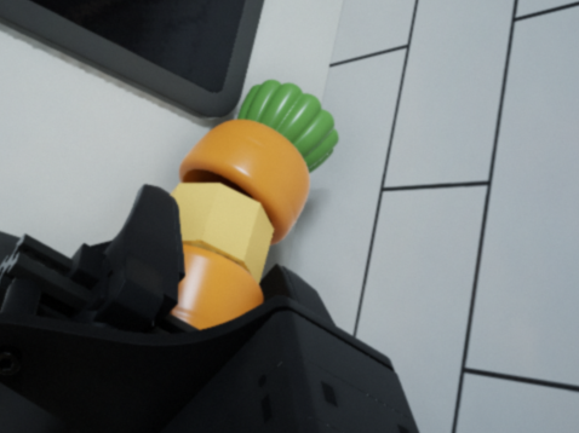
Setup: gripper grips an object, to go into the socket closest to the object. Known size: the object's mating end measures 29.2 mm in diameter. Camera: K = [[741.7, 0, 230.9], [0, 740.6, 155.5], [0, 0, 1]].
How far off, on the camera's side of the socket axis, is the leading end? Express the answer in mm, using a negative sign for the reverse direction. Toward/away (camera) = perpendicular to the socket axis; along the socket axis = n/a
+4.1
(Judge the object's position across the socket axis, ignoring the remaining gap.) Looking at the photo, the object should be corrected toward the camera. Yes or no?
No
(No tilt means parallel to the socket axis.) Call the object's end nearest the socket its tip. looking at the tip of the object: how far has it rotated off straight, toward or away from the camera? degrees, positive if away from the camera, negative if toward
+9°
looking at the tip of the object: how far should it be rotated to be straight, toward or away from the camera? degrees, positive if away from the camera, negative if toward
-9°
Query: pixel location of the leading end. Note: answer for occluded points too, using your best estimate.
(218, 215)
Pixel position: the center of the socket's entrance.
(227, 206)
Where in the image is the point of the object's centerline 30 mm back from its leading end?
(186, 312)
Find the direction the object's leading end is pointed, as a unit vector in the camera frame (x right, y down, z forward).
[0.26, -0.77, 0.59]
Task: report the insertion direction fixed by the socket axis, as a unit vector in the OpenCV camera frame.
[0.54, -0.70, 0.47]
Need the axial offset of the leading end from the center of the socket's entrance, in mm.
5.6 mm
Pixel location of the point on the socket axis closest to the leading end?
(216, 221)
